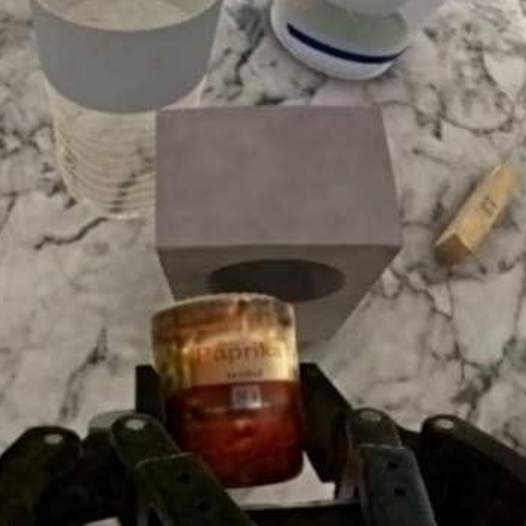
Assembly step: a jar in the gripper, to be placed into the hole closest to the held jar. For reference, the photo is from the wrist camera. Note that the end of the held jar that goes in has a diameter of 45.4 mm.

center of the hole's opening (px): (274, 284)
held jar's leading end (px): (220, 306)
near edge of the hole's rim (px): (277, 258)
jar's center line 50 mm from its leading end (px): (233, 468)
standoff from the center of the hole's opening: 7.2 mm
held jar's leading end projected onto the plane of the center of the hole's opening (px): (219, 284)
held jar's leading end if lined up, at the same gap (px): (275, 306)
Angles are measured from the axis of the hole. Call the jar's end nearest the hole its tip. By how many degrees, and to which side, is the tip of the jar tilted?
4.4° to the left
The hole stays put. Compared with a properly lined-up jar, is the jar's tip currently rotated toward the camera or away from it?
The tip is rotated 2.6° toward the camera.
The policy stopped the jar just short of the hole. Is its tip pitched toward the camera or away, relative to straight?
Its tip is pitched toward the camera.
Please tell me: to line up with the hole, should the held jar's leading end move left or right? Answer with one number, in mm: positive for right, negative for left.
+17.4
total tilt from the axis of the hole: 5.1°
